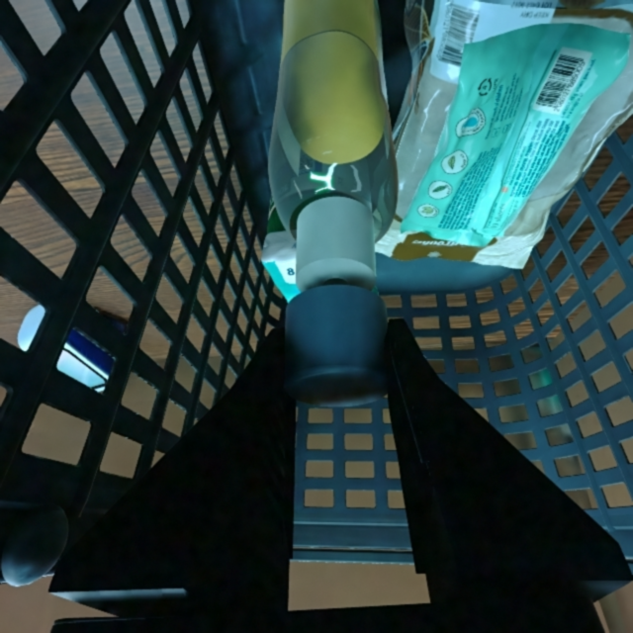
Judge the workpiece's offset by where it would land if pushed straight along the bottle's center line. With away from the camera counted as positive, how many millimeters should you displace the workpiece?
-3.2 mm
